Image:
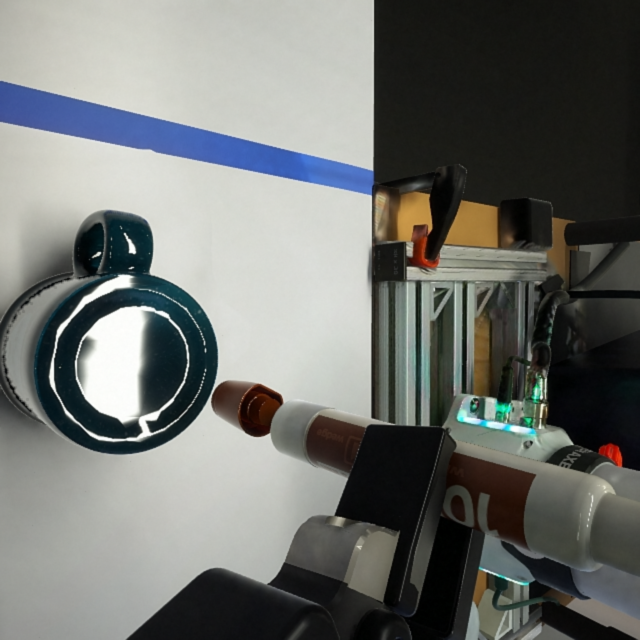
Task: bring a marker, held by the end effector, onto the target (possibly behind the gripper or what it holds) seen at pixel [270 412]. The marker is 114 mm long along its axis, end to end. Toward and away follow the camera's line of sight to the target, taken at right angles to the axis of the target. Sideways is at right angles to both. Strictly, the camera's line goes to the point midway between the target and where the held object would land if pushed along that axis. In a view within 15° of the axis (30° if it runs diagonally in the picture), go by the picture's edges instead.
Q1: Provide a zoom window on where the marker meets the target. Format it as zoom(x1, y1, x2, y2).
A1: zoom(240, 360, 360, 480)
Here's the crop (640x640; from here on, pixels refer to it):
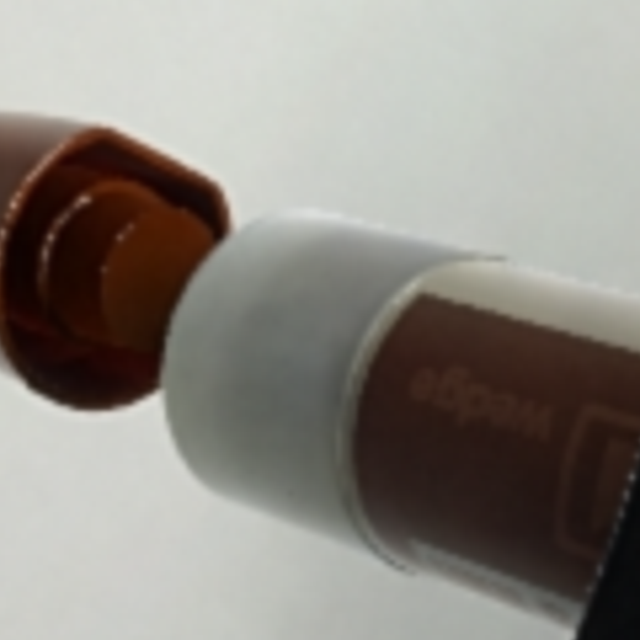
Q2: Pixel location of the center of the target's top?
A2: (162, 281)
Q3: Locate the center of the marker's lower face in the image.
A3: (281, 357)
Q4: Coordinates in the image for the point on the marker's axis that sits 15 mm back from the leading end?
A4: (446, 410)
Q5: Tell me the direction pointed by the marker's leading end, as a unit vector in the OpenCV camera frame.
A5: [-0.65, -0.04, 0.76]
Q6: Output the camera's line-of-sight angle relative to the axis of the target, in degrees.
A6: 36
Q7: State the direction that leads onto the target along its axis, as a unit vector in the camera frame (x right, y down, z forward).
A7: [-0.64, -0.04, 0.77]
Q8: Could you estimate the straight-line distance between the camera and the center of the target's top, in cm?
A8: 17.4 cm
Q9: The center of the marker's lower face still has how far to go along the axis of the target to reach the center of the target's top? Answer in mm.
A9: 11.5 mm
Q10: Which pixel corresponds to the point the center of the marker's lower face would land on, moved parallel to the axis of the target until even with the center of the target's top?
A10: (171, 320)
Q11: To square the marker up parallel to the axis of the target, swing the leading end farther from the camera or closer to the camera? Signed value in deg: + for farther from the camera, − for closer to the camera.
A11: 1
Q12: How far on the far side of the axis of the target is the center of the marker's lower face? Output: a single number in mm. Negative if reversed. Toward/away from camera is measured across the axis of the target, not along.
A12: 1.7
